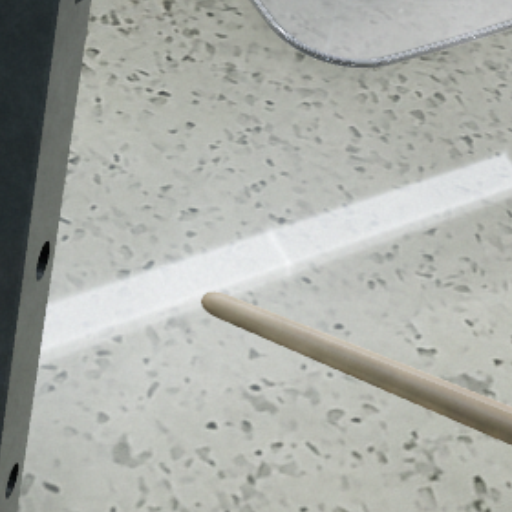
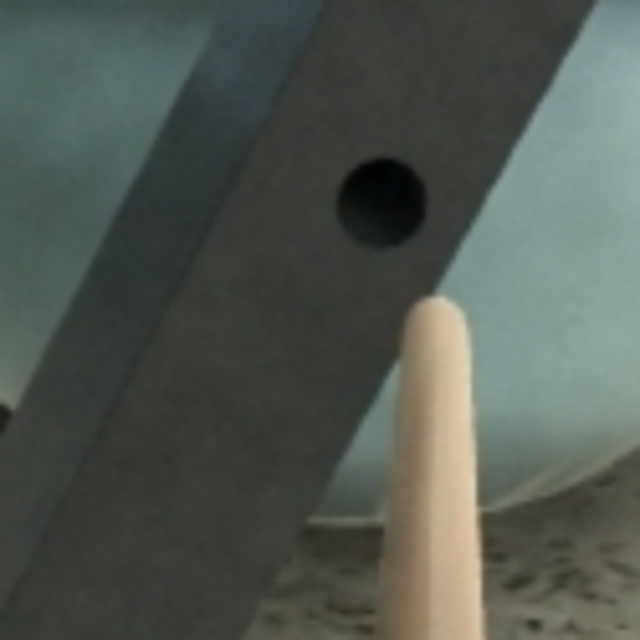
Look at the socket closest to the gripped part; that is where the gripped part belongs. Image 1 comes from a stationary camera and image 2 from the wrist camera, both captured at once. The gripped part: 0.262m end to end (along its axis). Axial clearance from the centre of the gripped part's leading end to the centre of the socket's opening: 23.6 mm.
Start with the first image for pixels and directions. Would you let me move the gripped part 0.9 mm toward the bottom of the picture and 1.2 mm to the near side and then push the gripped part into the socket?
Not yet. That move goes the wrong way. Tilt the gripped part's rear end 7.0° toward the top of the picture and 5.3° to the far side, pivoting on its leading end. Shift the gripped part 0.9 mm toward the bottom of the picture and 1.2 mm to the far side. Then push it straight in.
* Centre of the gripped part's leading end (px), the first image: (202, 298)
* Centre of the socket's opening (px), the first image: (43, 260)
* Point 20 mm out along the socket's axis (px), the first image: (177, 298)
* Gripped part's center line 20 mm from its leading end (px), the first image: (329, 350)
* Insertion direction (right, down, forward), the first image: [-0.96, -0.26, -0.09]
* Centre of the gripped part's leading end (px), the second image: (435, 316)
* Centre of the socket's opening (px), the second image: (382, 203)
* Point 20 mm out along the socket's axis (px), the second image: (425, 317)
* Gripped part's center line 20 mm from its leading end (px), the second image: (432, 462)
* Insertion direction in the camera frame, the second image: [-0.14, -0.34, 0.93]
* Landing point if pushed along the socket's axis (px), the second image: (383, 182)
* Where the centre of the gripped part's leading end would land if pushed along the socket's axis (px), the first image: (42, 254)
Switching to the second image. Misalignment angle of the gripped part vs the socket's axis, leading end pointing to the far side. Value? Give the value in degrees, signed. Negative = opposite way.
3.3
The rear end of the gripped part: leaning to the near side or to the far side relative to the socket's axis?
Near side
